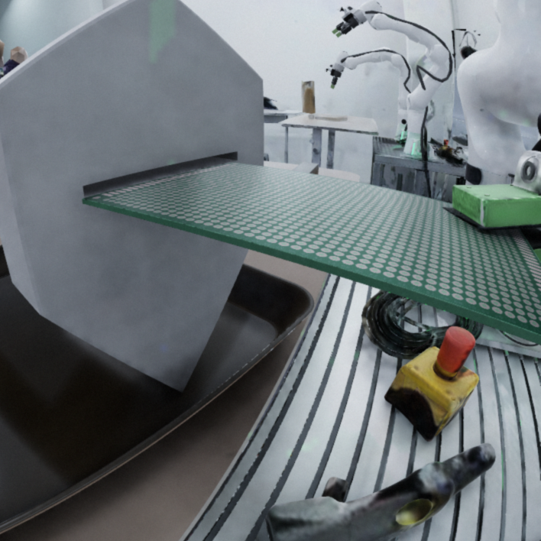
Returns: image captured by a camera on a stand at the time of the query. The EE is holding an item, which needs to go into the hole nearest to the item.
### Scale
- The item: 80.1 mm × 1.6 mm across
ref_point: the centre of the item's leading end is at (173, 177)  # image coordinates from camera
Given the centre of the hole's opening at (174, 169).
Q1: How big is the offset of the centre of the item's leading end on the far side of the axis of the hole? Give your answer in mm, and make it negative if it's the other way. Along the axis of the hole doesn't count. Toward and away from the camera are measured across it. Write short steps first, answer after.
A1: Leading end at (173, 177), hole at (174, 169)
Gap along the axis ≈ 8.9 mm
Pushed straight in, it lands at (157, 174)
Its miss has a component of 15.6 px nearer to the camera
Scale that way ≈ 1.88 px/mm
Offset = 15.6 / 1.88 = 8.3 mm
Answer: -8.3

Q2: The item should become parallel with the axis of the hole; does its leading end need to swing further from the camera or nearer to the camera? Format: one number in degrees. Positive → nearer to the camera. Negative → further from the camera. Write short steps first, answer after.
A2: If it were straight, the item would be seen about 44° from end-on
It's seen about 48° from end-on
Its back end leans 48 - 44 = 4° further from the camera, so its leading end points nearer to the camera
Answer: -4

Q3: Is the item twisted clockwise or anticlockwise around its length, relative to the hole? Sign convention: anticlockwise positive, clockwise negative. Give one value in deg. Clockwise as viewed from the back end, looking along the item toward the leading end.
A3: -2

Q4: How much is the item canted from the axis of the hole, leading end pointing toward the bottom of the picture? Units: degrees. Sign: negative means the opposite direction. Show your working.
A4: Leading end at (173, 177)
50 mm back along its center line: (302, 199)
If it were straight, that would be at (295, 204)
The difference has a component of 6.3 px toward the top of the picture
At about 3.54 px/mm, that's 6.3 / 3.54 = 1.8 mm
Its back end leans asin(1.8 / 50) = 2° that way, so its leading end points toward the bottom of the picture
Answer: 2

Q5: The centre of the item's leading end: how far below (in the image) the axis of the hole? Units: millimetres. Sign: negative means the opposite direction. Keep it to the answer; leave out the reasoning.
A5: 3.1
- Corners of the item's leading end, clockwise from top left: (81, 198), (232, 162), (232, 165), (82, 203)
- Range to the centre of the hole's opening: 14.1 cm
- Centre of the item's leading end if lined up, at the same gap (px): (190, 172)
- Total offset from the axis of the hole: 8.9 mm
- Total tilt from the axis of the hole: 5°
